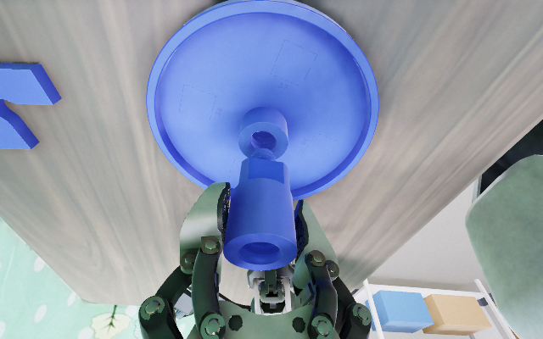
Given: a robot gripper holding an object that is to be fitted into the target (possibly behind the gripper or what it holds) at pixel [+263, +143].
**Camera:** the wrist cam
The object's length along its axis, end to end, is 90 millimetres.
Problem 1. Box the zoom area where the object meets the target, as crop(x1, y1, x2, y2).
crop(220, 110, 360, 250)
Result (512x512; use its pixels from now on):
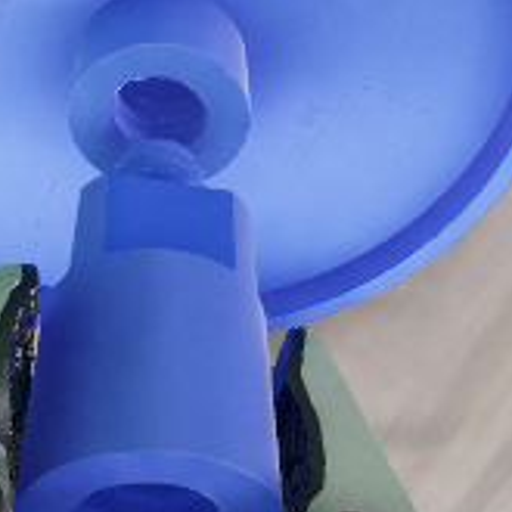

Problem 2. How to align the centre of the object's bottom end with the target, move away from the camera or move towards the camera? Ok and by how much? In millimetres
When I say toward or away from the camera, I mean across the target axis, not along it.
Towards, 5 mm

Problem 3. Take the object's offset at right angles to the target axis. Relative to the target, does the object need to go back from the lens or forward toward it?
Forward toward the lens, 5 mm.

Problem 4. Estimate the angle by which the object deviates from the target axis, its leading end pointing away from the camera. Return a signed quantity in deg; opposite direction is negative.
0.6

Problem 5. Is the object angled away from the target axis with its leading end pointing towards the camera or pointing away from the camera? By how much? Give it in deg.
Away, 0.6°
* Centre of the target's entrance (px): (158, 123)
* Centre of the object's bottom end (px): (158, 164)
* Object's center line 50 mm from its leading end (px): (154, 329)
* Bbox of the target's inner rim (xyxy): [103, 77, 212, 165]
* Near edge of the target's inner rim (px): (160, 77)
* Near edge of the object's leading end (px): (159, 134)
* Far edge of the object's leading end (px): (157, 193)
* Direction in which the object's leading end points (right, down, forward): [-0.01, -0.68, 0.74]
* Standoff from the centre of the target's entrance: 9 mm
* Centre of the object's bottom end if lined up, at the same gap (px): (157, 146)
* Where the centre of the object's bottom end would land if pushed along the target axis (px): (159, 141)
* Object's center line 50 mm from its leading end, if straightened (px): (152, 330)
